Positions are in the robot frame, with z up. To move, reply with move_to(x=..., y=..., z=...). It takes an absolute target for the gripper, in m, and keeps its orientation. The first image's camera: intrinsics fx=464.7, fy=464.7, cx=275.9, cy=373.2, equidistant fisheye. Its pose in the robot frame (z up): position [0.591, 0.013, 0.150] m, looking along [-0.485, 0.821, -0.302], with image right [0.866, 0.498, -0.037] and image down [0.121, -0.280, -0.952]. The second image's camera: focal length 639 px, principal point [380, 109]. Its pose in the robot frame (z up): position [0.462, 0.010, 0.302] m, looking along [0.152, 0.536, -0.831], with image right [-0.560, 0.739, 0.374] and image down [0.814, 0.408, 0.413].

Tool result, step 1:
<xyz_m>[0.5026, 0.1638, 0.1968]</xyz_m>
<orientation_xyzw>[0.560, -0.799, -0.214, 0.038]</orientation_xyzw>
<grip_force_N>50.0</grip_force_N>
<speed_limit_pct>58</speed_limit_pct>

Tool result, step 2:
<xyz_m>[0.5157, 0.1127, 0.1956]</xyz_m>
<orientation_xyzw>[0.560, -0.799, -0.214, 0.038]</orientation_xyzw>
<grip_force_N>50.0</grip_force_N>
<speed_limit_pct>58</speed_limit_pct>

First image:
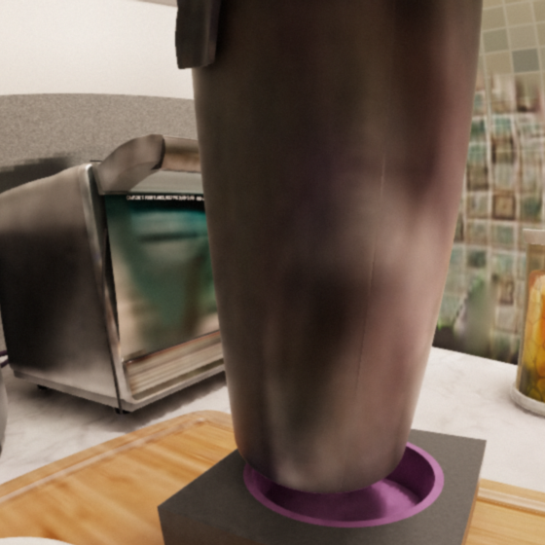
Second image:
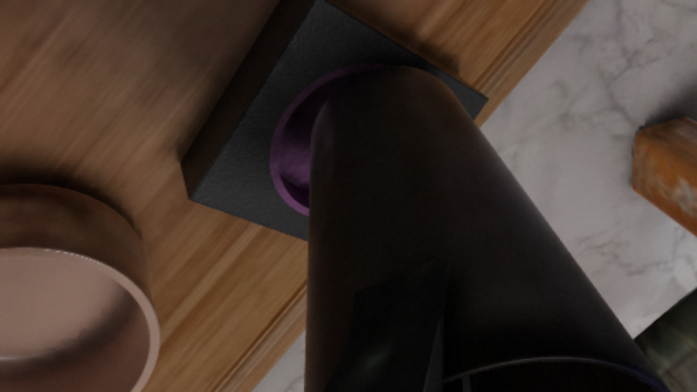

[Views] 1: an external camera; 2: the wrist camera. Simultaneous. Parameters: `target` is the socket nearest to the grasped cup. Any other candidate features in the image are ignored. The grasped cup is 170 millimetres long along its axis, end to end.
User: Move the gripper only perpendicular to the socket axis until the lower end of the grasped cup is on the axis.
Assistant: move_to(x=0.5294, y=0.1067, z=0.1956)

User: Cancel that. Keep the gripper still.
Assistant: move_to(x=0.5157, y=0.1127, z=0.1956)

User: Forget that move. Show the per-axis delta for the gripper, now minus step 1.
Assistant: [0.0131, -0.0511, -0.0012]
